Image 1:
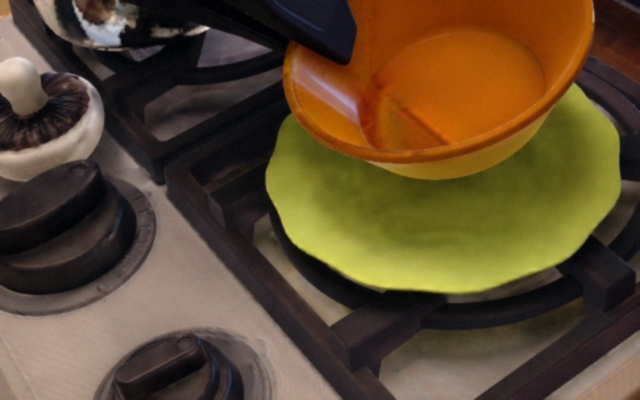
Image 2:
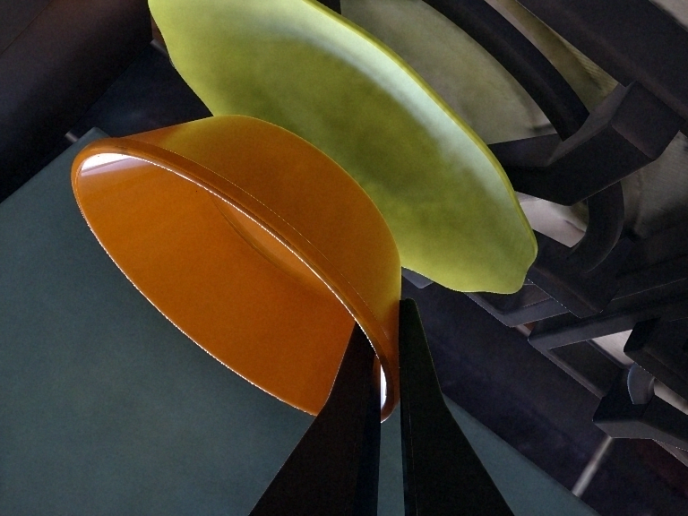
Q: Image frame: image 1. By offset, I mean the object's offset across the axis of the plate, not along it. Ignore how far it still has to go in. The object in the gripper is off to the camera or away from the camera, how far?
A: Away from the camera, 4.0 mm.
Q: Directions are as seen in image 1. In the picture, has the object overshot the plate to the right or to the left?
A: It has overshot to the right.
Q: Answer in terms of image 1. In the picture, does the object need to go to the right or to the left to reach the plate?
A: It needs to go to the left.
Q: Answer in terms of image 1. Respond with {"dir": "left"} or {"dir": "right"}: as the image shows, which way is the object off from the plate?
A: {"dir": "right"}
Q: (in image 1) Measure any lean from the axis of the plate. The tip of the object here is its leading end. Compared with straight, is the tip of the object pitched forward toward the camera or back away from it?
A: The tip is pitched back away from the camera.
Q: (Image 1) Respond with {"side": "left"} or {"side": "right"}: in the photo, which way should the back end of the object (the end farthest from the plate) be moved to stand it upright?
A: {"side": "right"}
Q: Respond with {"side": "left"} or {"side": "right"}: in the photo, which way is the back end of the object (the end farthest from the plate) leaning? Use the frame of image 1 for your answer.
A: {"side": "left"}
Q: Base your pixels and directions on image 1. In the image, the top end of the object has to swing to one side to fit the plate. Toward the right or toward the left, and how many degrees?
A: Toward the right, 8°
